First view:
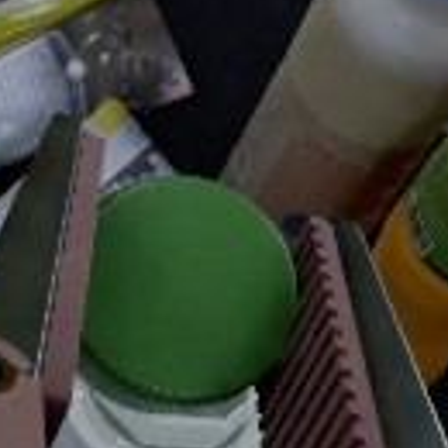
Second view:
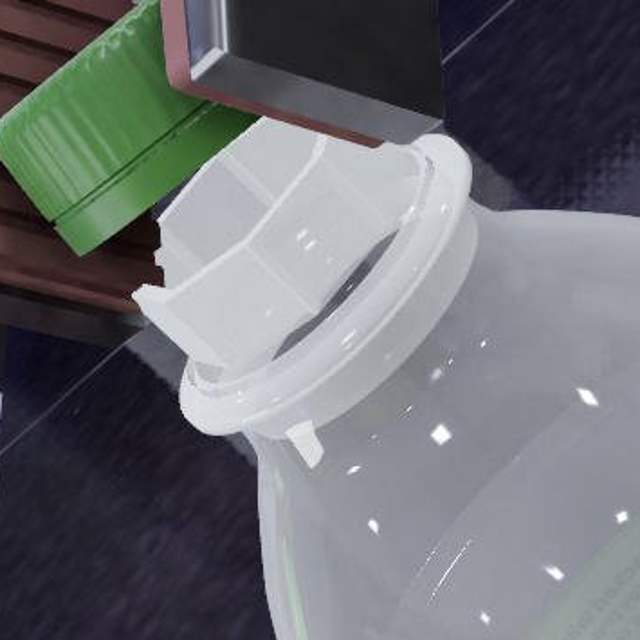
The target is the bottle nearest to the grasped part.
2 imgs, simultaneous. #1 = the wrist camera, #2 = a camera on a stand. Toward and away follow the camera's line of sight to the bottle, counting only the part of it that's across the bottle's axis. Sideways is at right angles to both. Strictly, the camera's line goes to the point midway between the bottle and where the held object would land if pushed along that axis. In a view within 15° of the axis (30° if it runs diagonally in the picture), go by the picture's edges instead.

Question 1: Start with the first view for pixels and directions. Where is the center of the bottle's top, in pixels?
[192, 348]

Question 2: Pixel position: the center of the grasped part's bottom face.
[161, 303]

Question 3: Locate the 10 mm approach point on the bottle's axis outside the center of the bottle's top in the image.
[213, 315]

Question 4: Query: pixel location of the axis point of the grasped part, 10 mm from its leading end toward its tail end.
[183, 288]

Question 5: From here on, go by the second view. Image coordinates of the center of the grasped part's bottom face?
[224, 137]

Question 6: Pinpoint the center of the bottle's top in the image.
[232, 194]

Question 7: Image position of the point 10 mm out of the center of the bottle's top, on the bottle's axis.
[144, 107]

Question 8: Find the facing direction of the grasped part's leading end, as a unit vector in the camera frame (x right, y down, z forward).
[0.62, 0.76, 0.19]

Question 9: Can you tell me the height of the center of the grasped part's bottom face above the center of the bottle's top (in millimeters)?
5

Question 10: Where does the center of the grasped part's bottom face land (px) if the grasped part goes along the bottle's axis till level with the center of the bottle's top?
[271, 184]

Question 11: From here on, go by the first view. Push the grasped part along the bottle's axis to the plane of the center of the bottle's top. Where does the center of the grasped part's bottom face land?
[151, 320]

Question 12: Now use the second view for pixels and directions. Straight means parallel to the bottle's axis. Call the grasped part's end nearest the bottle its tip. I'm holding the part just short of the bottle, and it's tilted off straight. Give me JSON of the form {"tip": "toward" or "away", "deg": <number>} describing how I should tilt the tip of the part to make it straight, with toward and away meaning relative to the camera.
{"tip": "away", "deg": 14}

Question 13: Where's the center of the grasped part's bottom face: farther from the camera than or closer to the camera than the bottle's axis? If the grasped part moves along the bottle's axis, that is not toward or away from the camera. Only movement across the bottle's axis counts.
Closer

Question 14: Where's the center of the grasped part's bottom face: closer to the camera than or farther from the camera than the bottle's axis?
Closer

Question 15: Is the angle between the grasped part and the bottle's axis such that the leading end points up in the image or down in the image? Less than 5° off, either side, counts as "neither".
Down

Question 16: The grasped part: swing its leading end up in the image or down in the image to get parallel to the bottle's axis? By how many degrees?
7° up

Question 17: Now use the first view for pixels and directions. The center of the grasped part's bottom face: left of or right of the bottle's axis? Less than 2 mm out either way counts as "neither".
Left
